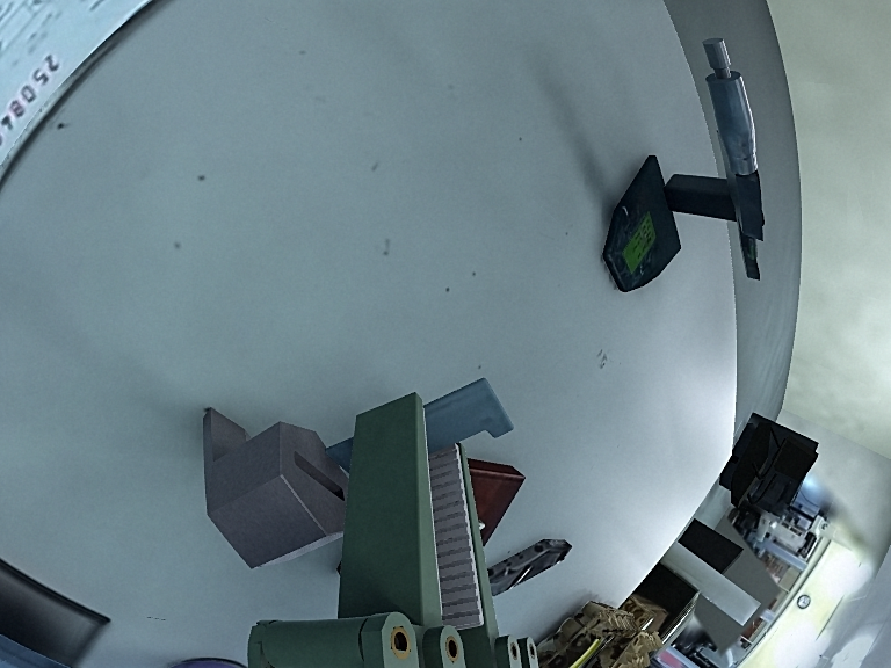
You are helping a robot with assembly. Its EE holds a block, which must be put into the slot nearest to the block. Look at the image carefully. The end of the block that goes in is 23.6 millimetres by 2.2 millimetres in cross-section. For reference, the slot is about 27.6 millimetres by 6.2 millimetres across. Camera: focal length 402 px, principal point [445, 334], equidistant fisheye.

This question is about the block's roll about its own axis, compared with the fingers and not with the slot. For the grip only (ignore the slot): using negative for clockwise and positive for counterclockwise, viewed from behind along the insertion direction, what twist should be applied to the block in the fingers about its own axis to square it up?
4°

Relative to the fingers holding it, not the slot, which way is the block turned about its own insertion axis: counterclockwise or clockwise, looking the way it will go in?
Clockwise

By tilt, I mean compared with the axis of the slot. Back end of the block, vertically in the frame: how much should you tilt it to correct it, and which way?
8°, up

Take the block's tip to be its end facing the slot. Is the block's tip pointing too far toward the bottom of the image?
No

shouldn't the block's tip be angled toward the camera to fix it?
yes

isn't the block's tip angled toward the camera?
no

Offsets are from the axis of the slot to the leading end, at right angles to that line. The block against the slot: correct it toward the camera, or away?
toward the camera
